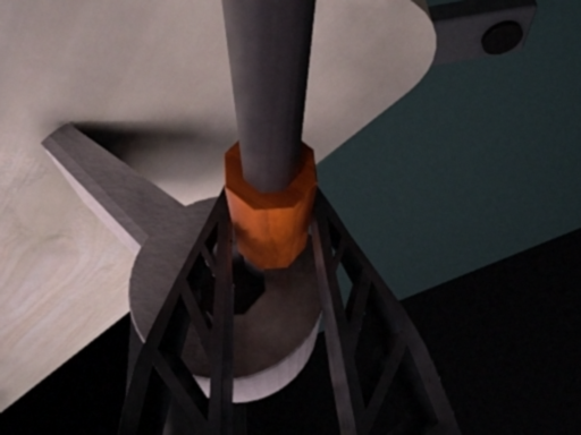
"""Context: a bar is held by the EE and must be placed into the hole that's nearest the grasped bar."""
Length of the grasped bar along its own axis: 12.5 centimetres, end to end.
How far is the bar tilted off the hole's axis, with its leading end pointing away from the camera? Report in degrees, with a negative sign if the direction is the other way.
6
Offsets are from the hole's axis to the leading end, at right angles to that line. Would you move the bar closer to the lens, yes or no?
Yes
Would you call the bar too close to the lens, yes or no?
No
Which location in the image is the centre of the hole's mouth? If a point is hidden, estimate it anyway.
(227,279)
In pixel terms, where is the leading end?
(271,236)
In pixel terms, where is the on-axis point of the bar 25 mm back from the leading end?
(270,197)
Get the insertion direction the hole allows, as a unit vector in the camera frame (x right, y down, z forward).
[-0.01, 0.46, 0.89]
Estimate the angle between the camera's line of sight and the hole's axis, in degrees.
21°
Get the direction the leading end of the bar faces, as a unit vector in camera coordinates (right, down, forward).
[-0.03, 0.37, 0.93]
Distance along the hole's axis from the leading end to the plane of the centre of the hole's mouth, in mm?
8.2 mm
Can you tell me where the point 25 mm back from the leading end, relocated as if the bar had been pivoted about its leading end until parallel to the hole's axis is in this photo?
(268,187)
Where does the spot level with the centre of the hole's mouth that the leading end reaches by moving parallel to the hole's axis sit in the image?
(271,249)
